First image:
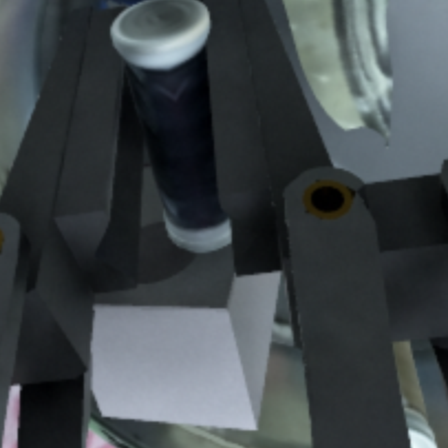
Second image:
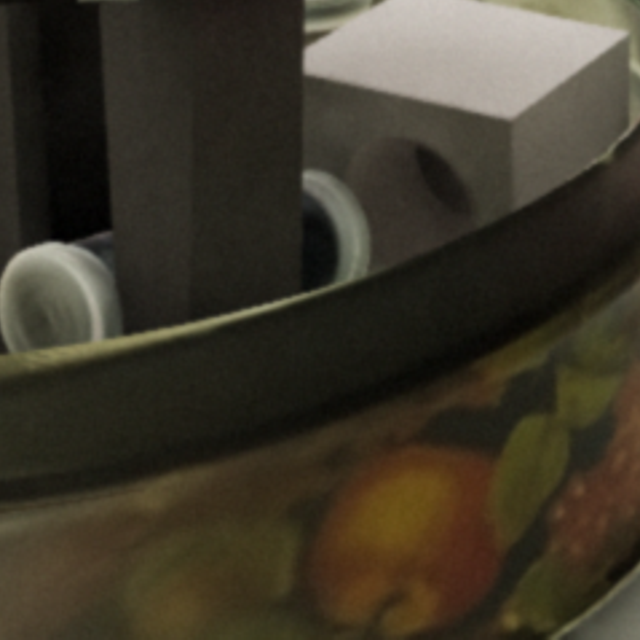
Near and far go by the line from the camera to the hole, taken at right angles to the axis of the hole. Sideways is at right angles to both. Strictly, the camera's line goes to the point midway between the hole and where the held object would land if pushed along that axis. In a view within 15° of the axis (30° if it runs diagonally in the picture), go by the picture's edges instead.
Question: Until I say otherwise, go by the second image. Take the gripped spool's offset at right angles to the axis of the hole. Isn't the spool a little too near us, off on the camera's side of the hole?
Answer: No
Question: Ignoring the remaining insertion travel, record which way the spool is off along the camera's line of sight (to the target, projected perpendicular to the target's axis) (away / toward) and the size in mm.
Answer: Away, 13.5 mm
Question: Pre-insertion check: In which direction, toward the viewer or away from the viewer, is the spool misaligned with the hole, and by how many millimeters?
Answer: Away from the viewer, 13.5 mm
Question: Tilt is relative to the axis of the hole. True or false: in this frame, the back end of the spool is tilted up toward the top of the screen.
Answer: True
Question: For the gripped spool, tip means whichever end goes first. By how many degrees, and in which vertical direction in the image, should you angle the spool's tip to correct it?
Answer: 12° up
